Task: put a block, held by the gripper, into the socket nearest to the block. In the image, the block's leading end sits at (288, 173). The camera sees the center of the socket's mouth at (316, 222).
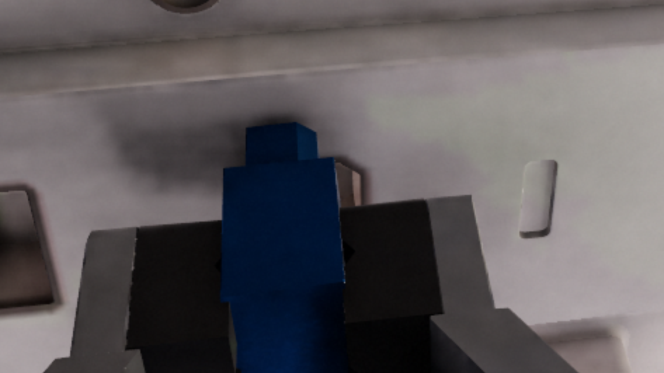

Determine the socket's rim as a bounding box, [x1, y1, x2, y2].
[265, 164, 362, 277]

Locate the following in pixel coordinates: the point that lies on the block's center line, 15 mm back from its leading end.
(292, 273)

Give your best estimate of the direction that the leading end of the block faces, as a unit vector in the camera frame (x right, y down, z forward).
[-0.16, -0.59, 0.79]

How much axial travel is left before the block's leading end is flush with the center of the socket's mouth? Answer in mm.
1.5 mm

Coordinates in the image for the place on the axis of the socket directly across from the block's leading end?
(316, 231)

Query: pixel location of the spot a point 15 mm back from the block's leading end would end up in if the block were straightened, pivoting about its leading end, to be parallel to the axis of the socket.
(294, 272)

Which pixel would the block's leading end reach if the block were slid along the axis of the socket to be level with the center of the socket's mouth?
(287, 164)

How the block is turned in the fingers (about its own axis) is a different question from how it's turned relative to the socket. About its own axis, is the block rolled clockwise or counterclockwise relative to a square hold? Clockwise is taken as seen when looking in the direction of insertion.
counterclockwise

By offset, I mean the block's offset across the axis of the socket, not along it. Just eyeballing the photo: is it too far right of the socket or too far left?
It's too far left.

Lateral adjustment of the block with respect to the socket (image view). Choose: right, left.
Right

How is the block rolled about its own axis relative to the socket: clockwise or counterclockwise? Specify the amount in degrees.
3° counterclockwise

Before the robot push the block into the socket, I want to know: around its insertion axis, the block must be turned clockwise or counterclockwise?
Clockwise

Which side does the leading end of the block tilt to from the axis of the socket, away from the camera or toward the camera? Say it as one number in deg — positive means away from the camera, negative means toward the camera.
0

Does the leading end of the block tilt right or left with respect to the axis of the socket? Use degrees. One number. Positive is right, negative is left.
1

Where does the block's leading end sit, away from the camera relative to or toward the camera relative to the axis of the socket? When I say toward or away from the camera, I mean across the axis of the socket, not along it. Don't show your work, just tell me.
toward

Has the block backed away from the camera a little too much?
No
